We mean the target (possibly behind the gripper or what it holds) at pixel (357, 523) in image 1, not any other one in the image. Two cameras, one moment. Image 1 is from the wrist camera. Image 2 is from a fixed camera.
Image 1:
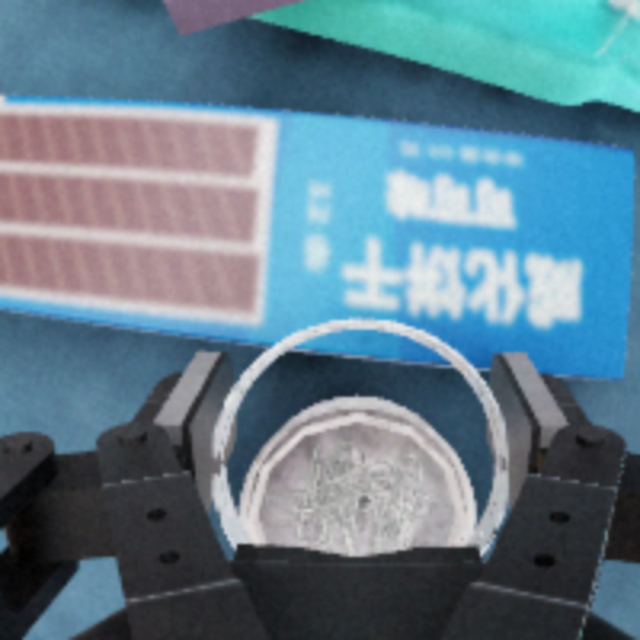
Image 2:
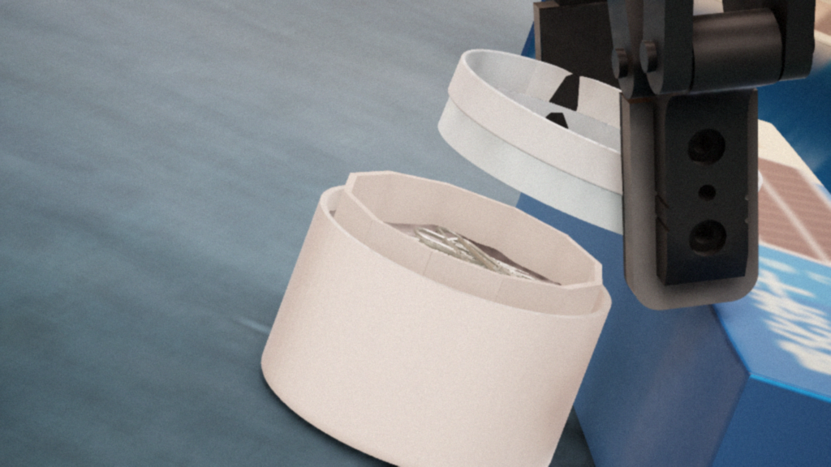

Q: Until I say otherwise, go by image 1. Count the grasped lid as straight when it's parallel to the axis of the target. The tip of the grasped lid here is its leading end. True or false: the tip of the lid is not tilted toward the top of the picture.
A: True

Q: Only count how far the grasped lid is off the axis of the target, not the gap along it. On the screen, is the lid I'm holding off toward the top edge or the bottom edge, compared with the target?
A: top

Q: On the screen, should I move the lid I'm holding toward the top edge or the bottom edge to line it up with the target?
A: bottom
